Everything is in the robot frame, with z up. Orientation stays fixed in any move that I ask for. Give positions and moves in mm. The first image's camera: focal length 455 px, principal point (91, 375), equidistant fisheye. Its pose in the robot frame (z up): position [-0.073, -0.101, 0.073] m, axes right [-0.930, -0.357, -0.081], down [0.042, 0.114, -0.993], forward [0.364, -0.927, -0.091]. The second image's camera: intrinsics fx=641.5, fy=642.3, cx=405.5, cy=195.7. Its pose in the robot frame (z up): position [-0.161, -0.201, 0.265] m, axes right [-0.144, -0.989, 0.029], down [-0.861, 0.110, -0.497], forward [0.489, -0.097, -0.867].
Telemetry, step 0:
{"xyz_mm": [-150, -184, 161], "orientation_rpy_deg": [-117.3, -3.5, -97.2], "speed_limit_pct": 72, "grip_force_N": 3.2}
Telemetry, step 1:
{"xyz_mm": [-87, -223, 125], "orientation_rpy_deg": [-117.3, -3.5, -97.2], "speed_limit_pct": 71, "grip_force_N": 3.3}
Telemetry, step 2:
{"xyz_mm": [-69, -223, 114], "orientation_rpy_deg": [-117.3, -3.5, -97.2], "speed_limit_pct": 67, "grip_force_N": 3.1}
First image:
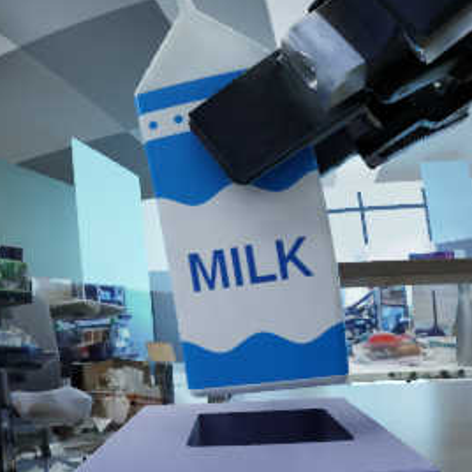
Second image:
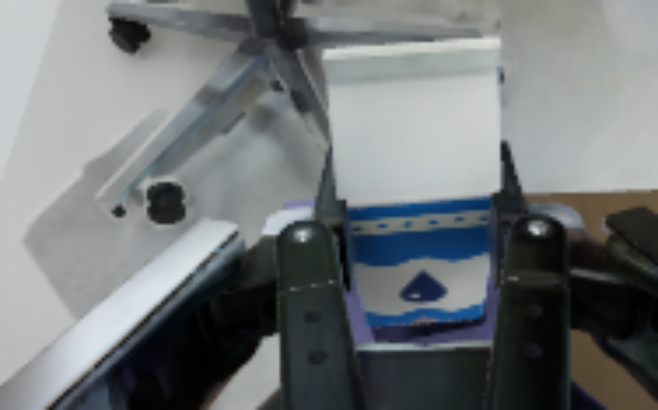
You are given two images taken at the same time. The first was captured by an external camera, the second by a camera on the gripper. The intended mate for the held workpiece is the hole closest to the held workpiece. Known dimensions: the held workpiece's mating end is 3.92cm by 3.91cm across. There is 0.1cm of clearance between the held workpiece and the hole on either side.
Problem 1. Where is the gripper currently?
[-69, -223, 114]

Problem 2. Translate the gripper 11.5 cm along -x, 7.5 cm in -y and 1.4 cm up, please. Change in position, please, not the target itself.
[-115, -75, 14]

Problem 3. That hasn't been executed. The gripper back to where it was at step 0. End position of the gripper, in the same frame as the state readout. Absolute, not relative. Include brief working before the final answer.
Now at [-69, -223, 114]
Move by [-81, 39, 47]
x: -69 - 81 = -150
y: -223 + 39 = -184
z: 114 + 47 = 161
Answer: [-150, -184, 161]
